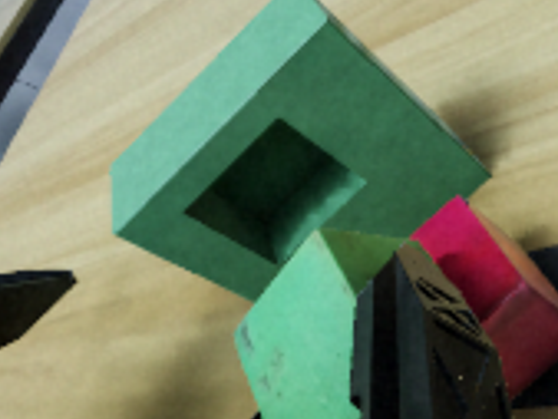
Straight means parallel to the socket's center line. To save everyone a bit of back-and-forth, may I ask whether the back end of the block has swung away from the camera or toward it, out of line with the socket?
Away
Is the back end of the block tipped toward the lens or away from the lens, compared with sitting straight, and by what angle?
Away from the lens, 13°
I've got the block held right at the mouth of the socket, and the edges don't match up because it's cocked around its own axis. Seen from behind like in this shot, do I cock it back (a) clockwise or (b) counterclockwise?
a
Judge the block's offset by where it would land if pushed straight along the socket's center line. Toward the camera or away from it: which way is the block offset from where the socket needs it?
Toward
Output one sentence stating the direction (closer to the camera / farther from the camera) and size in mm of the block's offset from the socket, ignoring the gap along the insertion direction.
The block is 6 mm closer to the camera.
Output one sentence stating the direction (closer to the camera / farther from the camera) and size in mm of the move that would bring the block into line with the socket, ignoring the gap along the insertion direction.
Move it 6 mm farther from the camera.
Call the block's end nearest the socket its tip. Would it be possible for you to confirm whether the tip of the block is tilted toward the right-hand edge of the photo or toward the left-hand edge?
It is tilted toward the left-hand edge.
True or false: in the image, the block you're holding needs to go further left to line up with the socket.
True
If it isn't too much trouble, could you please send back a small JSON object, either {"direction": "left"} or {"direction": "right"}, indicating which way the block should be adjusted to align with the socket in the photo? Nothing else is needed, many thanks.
{"direction": "left"}
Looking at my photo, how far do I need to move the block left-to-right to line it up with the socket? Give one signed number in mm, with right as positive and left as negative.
-4 mm
